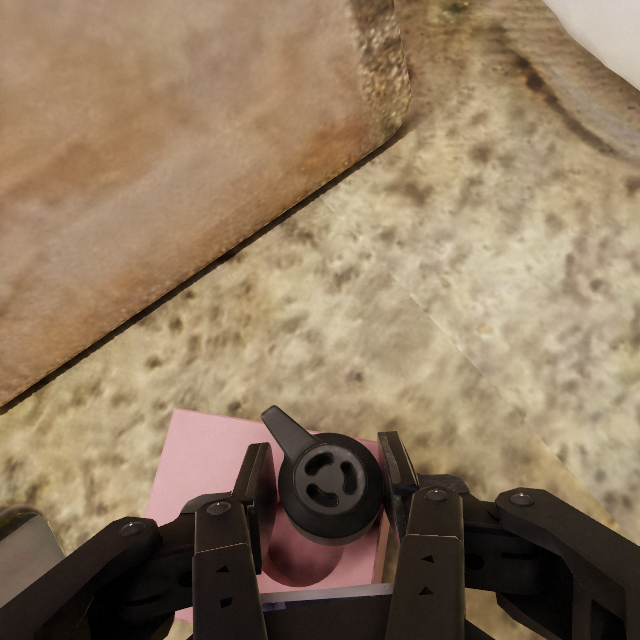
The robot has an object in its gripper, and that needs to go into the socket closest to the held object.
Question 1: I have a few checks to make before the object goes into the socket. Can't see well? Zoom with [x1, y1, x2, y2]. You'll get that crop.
[170, 370, 440, 640]
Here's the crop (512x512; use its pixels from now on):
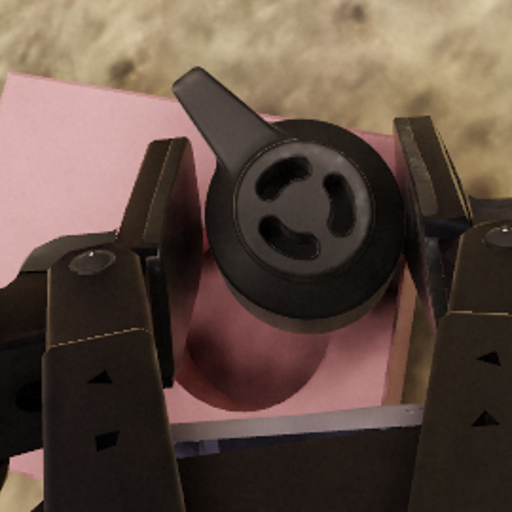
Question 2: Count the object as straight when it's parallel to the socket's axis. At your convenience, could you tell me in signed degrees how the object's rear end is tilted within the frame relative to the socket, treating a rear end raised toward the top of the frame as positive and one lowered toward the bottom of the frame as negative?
+5.3°
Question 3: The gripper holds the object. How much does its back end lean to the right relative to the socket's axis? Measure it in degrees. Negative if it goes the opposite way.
10.0
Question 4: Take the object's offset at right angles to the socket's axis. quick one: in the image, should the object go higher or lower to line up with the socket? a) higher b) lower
b
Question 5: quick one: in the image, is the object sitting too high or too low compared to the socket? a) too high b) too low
a
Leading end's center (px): (305, 240)
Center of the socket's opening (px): (240, 311)
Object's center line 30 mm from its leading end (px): (307, 205)
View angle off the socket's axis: 12.9°
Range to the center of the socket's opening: 20.2 cm
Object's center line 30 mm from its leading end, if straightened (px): (271, 225)
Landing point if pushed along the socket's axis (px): (310, 242)
